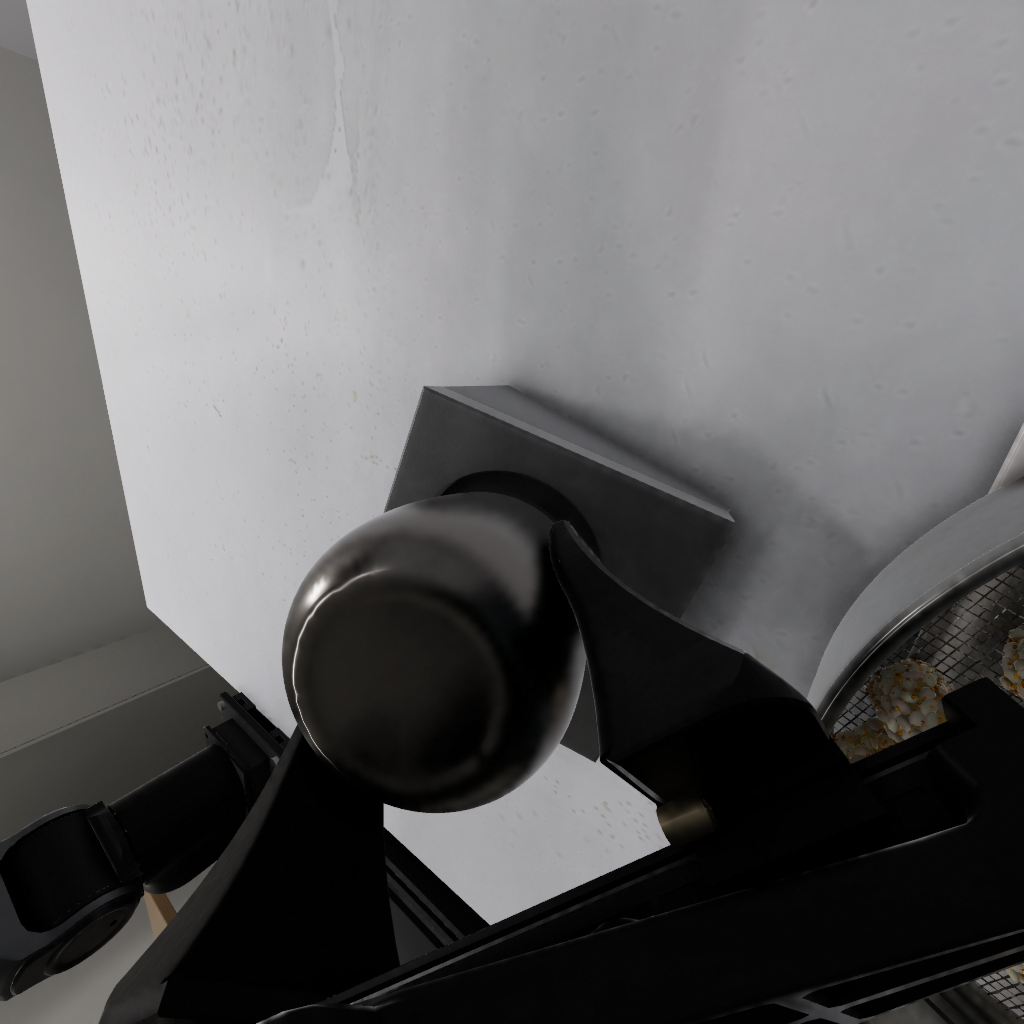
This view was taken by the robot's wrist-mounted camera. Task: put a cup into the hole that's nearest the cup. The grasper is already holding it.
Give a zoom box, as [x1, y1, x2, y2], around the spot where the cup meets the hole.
[280, 370, 730, 820]
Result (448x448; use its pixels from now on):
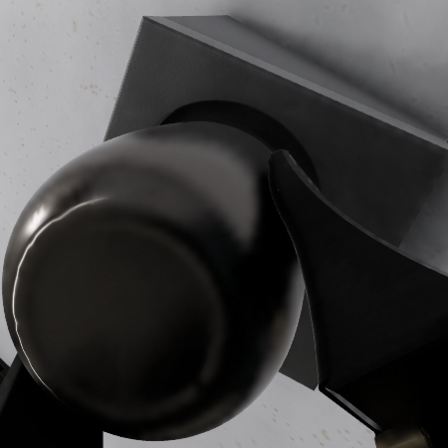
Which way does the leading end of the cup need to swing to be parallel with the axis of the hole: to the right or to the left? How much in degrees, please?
4° right
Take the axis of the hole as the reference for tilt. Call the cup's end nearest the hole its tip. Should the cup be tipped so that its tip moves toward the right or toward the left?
Its tip should move toward the right.
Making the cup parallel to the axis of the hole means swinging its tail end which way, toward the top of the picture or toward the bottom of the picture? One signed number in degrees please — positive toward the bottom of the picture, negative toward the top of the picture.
5
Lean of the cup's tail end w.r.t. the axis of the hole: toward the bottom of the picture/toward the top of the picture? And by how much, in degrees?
5° up
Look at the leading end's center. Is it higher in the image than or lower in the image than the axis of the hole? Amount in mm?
4.1 mm lower
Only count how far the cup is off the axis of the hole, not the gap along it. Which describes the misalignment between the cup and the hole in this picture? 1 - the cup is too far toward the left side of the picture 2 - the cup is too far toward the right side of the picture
1
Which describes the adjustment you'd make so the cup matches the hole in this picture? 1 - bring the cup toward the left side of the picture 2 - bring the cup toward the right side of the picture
2
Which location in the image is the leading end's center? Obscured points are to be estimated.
[206, 215]
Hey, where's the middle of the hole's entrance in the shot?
[219, 199]
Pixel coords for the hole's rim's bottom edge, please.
[220, 289]
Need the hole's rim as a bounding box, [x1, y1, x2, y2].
[128, 100, 321, 290]
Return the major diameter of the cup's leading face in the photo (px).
195
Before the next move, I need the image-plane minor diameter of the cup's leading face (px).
181
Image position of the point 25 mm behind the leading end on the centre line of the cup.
[186, 240]
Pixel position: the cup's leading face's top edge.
[207, 118]
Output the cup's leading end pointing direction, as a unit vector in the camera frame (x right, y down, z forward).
[0.19, -0.15, 0.97]
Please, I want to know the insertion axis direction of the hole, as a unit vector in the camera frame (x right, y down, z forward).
[0.26, -0.23, 0.94]
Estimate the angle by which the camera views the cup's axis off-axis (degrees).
23
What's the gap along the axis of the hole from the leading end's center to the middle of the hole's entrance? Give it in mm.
6.1 mm
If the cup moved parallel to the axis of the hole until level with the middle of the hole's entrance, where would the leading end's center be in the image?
[211, 209]
